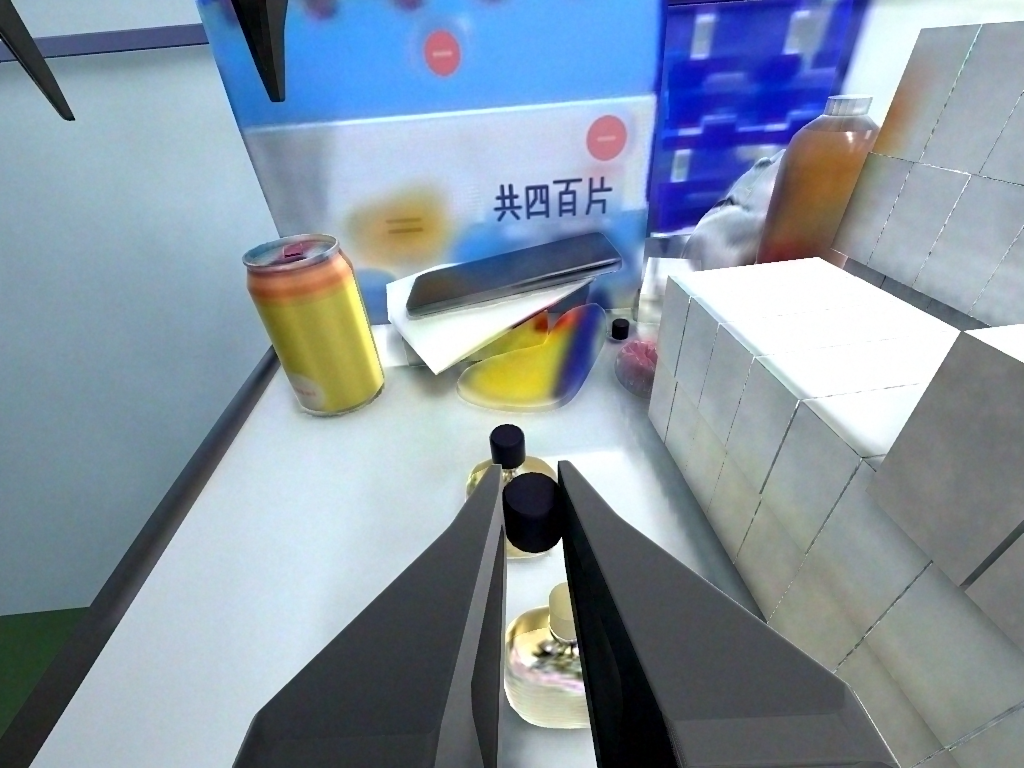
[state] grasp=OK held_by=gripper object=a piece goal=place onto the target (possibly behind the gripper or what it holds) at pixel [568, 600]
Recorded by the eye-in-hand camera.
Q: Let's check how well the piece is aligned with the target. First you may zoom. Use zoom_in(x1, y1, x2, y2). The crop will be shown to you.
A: zoom_in(460, 460, 690, 690)
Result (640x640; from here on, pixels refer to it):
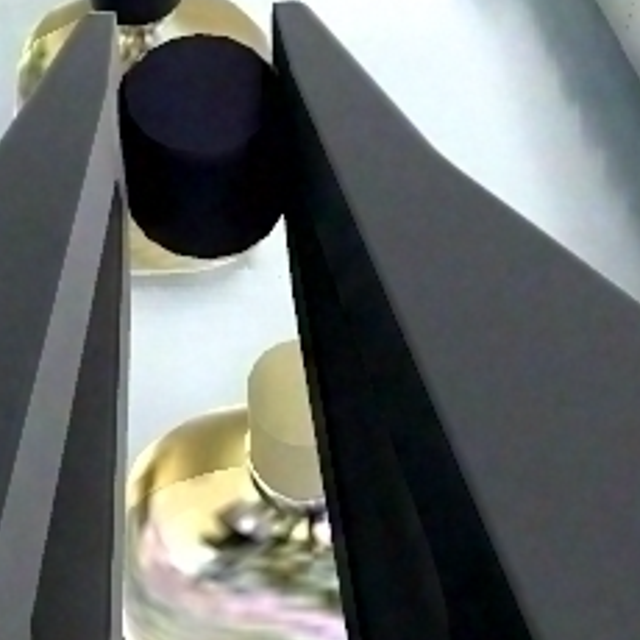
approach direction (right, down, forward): [0.07, 0.80, 0.59]
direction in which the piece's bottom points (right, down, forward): [0.07, 0.81, 0.58]
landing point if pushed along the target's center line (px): [218, 369]
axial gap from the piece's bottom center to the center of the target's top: 31.6 mm
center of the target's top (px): [301, 391]
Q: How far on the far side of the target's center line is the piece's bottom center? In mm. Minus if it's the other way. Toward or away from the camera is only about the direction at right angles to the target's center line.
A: 2.3
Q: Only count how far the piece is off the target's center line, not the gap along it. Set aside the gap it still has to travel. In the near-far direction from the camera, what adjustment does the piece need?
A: Move it nearer the camera.
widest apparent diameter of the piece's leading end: 163 px
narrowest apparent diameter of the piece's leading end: 137 px
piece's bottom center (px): [206, 190]
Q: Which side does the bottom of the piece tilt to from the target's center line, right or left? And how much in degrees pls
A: left, 0.3°
